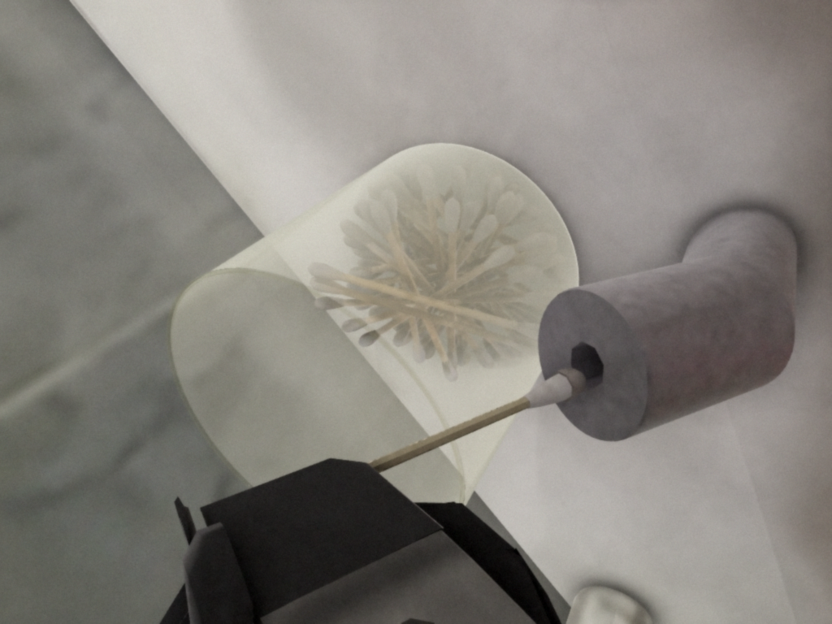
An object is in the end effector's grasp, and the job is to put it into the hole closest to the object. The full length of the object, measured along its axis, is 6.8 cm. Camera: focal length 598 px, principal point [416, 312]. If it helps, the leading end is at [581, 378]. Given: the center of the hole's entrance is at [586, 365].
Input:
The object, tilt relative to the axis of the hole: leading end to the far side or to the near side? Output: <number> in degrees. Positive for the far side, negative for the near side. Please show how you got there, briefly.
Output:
If it were straight, the object would be seen about 52° from end-on
It's seen about 51° from end-on
Its rear end leans 52 - 51 = 1° to the near side, so its leading end points to the far side
So: 1
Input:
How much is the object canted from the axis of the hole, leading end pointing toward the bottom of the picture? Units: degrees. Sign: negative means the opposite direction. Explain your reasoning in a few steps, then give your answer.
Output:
Leading end at [581, 378]
30 mm back along its center line: [442, 438]
If it were straight, that would be at [435, 424]
The difference has a component of 15.2 px toward the bottom of the picture
At about 6.49 px/mm, that's 15.2 / 6.49 = 2.3 mm
Its rear end leans asin(2.3 / 30) = 4° that way, so its leading end points toward the top of the picture
So: -4
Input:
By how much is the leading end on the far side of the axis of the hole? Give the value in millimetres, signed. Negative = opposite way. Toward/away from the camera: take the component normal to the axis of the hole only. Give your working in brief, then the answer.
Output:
Leading end at [581, 378], hole at [586, 365]
Gap along the axis ≈ 0.9 mm
Pushed straight in, it lands at [585, 377]
Its miss has a component of 5.2 px to the far side
Scale that way ≈ 3.58 px/mm
Offset = 5.2 / 3.58 = 1.5 mm
So: 1.5
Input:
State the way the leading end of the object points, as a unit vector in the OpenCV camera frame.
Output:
[0.85, -0.26, 0.45]
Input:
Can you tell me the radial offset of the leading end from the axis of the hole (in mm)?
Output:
2.4
